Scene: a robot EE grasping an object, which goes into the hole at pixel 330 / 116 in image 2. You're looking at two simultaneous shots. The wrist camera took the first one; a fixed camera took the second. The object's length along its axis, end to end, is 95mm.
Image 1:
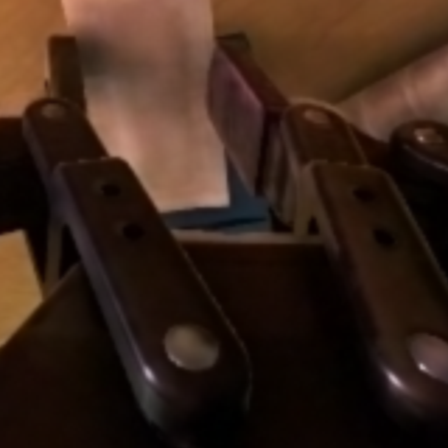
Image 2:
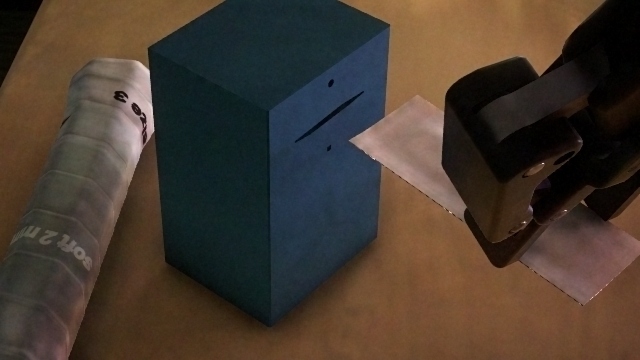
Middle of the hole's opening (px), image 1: (212, 226)
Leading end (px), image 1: (172, 210)
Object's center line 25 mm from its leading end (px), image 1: (163, 161)
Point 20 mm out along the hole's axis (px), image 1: (205, 196)
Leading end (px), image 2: (383, 117)
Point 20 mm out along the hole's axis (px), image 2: (376, 140)
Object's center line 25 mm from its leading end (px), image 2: (440, 156)
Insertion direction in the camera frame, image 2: [-0.77, -0.42, 0.48]
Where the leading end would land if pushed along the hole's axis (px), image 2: (350, 101)
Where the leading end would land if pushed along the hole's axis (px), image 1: (178, 231)

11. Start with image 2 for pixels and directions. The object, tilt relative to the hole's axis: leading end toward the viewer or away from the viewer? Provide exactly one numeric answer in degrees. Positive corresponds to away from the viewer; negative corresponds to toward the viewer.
-2

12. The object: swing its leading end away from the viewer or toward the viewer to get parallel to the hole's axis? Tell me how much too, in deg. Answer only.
2 degrees away

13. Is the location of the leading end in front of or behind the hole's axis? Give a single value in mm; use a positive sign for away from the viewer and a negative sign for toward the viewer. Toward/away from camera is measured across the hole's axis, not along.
+8.1

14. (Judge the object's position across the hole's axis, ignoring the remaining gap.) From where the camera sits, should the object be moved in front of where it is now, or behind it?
in front

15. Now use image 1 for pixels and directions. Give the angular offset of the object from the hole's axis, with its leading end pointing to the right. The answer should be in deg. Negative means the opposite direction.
-4
